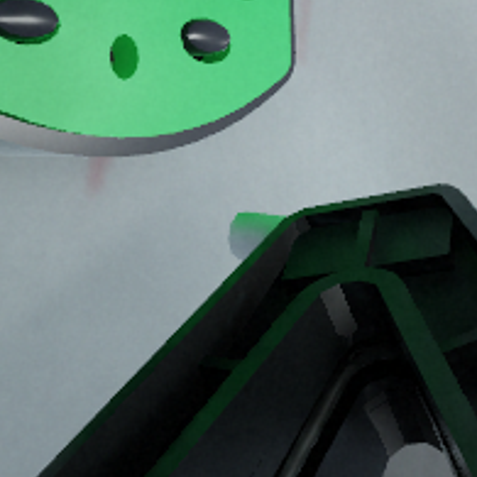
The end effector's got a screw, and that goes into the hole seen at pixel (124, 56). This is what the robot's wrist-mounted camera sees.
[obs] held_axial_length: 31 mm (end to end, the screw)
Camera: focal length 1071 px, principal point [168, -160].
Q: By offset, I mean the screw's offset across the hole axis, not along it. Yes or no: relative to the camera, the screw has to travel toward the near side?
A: No
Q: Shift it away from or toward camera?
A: Away
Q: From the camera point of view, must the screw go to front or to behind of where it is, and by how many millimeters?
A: To behind, 1 mm
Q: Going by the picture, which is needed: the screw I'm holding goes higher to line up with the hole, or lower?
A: higher
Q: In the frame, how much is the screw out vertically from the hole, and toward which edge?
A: 15 mm, toward the bottom edge
